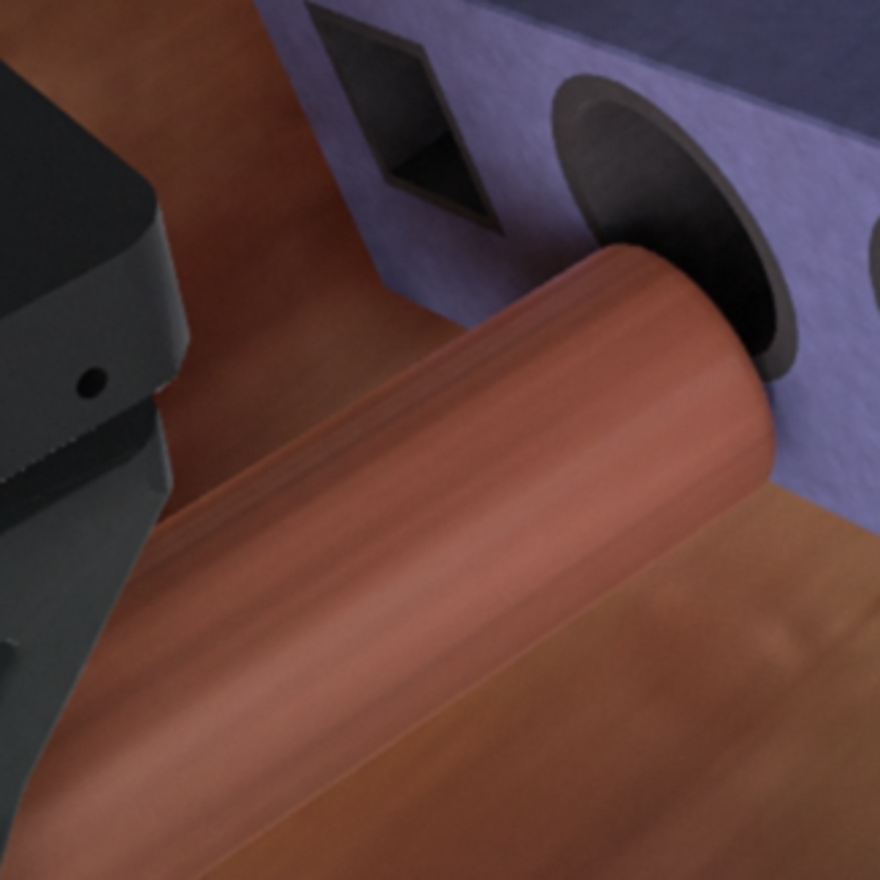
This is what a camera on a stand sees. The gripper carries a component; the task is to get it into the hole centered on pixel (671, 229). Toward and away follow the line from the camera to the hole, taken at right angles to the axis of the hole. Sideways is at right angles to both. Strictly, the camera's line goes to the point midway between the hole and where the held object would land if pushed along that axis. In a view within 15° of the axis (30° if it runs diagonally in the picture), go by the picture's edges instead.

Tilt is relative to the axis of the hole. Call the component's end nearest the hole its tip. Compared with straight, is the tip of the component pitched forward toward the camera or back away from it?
The tip is pitched back away from the camera.
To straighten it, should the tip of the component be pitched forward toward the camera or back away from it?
The tip should be pitched forward toward the camera.
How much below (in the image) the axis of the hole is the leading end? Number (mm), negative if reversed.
12.5
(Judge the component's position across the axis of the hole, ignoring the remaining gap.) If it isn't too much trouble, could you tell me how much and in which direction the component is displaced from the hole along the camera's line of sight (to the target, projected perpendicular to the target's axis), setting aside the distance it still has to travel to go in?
14.5 mm away from the camera
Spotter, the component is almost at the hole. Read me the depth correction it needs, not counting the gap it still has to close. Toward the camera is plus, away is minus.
+14.5 mm
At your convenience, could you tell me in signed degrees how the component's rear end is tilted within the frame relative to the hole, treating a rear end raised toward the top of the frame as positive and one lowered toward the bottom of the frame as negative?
+3.9°
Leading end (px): [688, 364]
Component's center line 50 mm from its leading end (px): [310, 612]
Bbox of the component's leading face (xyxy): [597, 238, 783, 488]
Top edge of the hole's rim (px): [579, 107]
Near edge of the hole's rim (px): [719, 189]
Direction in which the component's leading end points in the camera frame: [0.76, -0.45, 0.47]
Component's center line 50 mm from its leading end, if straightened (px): [323, 644]
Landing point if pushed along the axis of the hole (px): [699, 355]
